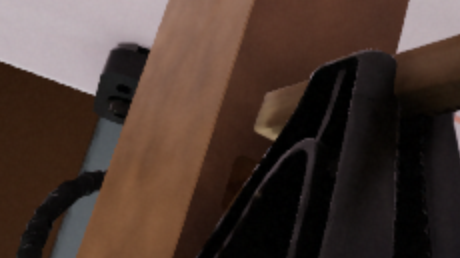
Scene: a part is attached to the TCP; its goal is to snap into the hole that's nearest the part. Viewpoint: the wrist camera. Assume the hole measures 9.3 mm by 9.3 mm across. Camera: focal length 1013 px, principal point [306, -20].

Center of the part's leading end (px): [275, 120]
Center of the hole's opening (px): [253, 191]
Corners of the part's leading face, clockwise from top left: [264, 91], [299, 109], [286, 149], [250, 131]
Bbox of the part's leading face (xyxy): [250, 91, 299, 149]
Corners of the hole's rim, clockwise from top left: [236, 152], [286, 173], [270, 230], [219, 209]
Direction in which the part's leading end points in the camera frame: [-0.50, 0.24, 0.83]
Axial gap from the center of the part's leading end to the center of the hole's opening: 8 mm
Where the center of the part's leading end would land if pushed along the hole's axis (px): [250, 127]
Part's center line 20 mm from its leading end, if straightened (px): [345, 99]
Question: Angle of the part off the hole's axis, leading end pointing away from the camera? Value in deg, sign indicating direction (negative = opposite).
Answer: 0
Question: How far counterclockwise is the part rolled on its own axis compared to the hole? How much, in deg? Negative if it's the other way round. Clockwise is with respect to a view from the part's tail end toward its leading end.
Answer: -3
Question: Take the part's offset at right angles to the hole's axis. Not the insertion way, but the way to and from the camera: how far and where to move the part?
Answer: 2 mm closer to the camera
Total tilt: 1°
